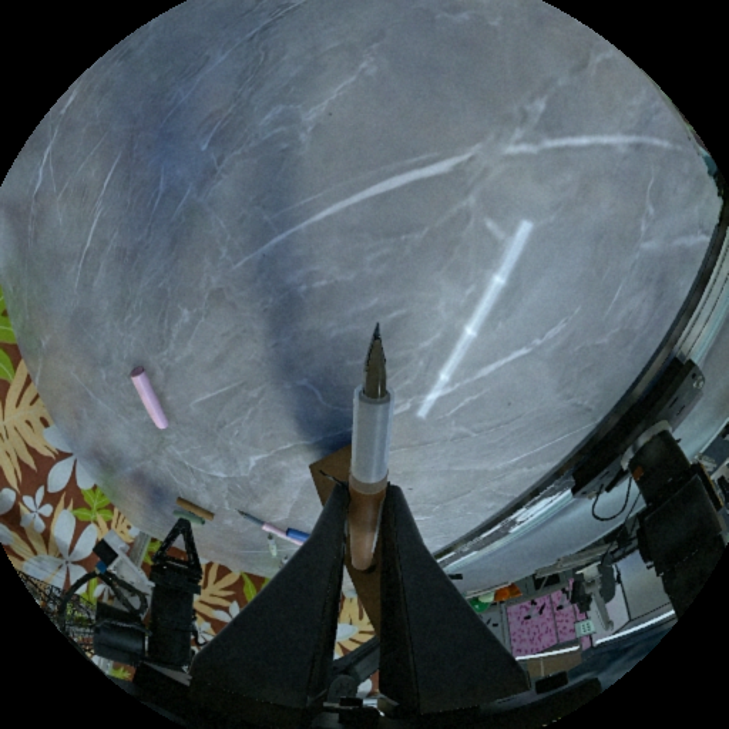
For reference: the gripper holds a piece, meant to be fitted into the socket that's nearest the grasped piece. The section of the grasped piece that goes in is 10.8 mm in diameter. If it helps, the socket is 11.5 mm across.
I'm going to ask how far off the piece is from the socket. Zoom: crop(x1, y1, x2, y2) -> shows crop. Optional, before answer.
crop(250, 490, 400, 640)
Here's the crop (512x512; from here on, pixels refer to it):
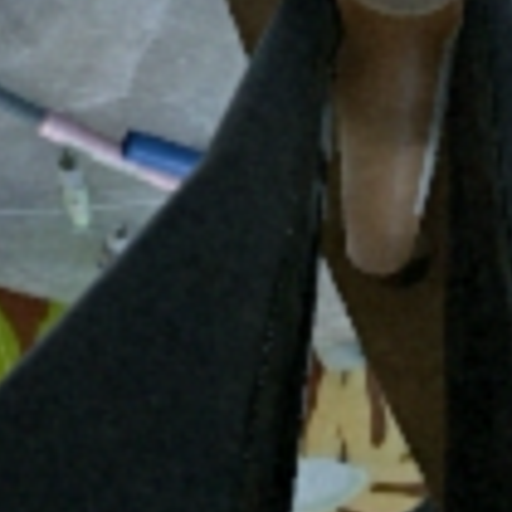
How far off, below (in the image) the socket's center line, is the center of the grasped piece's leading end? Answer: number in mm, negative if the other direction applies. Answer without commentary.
0.8
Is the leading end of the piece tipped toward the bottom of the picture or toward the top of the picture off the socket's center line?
down
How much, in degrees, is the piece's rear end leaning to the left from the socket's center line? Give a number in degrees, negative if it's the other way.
-20
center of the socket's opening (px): [397, 257]
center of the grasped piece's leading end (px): [379, 250]
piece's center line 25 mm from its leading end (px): [384, 188]
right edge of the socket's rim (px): [432, 254]
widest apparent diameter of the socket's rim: 70 px
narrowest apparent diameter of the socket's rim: 63 px
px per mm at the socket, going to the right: 6.0
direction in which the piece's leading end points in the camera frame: [-0.04, 0.87, 0.48]
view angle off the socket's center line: 22°
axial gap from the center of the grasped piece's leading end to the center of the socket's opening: 8.7 mm
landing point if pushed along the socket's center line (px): [396, 262]
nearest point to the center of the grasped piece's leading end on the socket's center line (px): [380, 245]
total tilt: 21°
